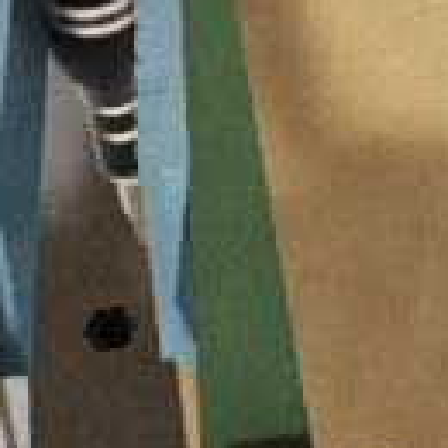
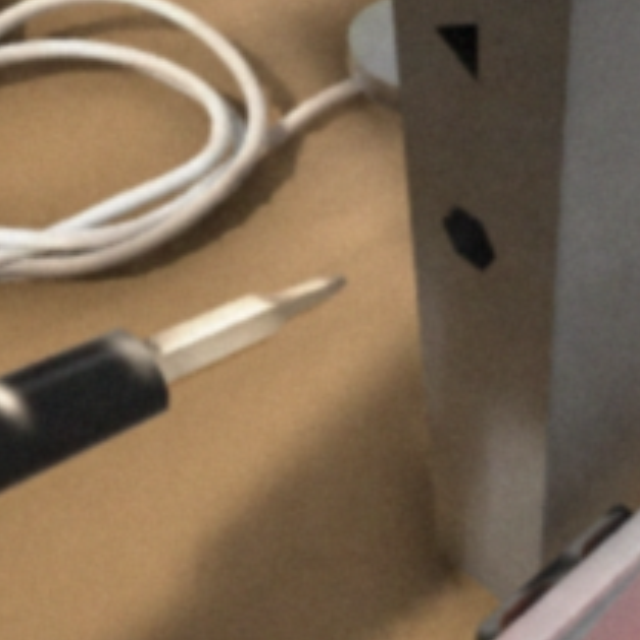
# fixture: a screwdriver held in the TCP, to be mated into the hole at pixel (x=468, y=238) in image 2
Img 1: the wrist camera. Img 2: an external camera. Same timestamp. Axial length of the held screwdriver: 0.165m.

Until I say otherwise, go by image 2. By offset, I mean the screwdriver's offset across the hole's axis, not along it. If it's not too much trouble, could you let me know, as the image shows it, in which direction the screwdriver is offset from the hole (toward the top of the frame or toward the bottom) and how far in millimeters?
Toward the top of the frame, 2.8 mm
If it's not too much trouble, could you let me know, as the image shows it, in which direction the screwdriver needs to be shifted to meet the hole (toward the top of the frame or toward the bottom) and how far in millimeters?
Toward the bottom of the frame, 2.8 mm
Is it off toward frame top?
Yes
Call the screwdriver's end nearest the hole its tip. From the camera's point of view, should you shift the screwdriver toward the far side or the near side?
The near side
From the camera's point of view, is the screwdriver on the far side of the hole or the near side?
The far side
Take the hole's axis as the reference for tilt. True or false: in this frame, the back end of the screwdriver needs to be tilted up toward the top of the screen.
False
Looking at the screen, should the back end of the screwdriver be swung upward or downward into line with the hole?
downward
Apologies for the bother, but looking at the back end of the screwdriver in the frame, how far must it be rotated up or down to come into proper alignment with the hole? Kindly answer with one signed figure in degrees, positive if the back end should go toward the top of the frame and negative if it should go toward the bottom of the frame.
-7°
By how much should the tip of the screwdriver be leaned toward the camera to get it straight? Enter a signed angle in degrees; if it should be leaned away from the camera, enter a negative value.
9°
